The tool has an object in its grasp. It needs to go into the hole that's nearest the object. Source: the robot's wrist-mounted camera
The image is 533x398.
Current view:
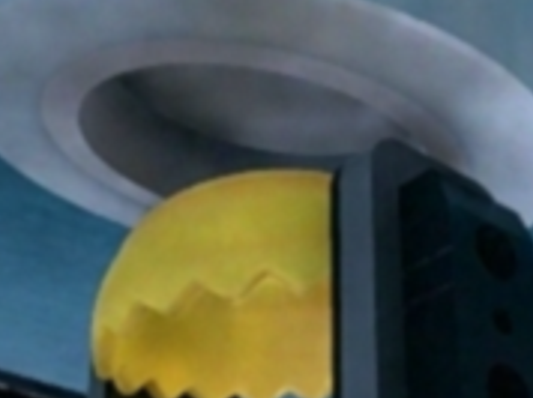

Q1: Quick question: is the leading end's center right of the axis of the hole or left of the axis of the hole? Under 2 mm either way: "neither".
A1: right
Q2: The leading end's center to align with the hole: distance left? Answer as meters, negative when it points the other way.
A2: 0.0030
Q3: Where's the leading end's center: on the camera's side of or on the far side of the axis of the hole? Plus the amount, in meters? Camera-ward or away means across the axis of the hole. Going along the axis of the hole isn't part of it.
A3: far side, 0.0056 m
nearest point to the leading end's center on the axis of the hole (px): [247, 196]
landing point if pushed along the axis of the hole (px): [274, 179]
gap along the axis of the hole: 0.0056 m
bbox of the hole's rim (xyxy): [79, 63, 432, 228]
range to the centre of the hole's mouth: 14.0 cm
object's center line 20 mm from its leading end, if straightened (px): [242, 358]
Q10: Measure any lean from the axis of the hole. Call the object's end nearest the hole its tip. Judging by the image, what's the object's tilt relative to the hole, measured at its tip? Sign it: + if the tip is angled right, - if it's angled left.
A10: -14°
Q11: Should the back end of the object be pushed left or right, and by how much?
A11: Left, 14°
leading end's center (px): [267, 216]
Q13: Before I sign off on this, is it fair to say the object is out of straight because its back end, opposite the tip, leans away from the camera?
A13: No
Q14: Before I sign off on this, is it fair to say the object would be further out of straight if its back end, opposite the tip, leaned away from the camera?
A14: No
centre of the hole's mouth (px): [255, 158]
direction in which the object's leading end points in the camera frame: [-0.09, -0.92, 0.37]
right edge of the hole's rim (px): [428, 190]
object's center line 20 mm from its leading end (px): [280, 356]
